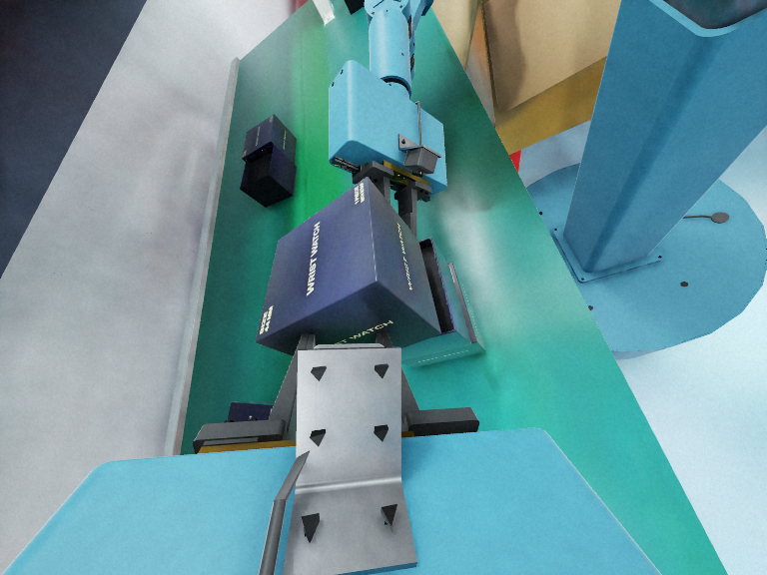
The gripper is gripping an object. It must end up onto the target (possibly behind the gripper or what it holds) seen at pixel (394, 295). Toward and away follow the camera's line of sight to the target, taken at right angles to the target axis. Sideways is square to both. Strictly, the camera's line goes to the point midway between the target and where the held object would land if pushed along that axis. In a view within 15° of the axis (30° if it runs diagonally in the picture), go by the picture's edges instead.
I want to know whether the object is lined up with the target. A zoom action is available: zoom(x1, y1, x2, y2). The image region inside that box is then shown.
zoom(290, 190, 520, 420)
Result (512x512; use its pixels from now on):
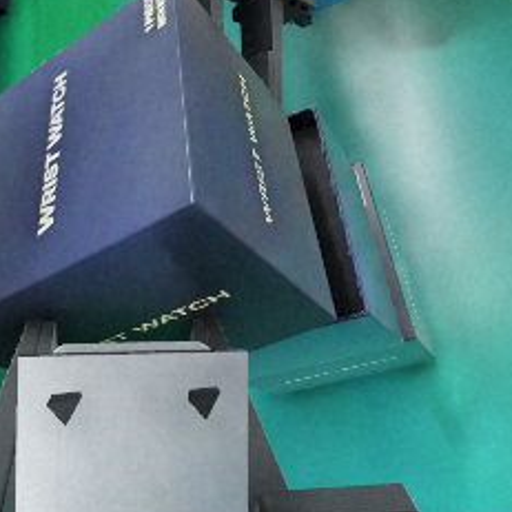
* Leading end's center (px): (198, 251)
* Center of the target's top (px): (233, 234)
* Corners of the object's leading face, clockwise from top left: (108, 206), (286, 109), (338, 321), (103, 406)
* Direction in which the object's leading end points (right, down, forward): [0.56, 0.46, 0.68]
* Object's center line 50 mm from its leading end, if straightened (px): (123, 206)
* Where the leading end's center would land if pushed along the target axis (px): (216, 262)
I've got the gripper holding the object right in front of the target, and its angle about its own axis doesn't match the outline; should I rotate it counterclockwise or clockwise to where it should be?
Rotate it 4° clockwise.
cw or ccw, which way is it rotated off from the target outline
ccw
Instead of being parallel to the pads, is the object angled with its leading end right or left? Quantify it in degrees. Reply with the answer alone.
Right, 42°
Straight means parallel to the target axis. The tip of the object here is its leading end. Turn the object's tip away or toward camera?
away
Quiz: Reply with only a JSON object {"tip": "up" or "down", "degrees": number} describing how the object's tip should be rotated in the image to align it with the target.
{"tip": "up", "degrees": 3}
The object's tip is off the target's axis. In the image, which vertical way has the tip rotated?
Down
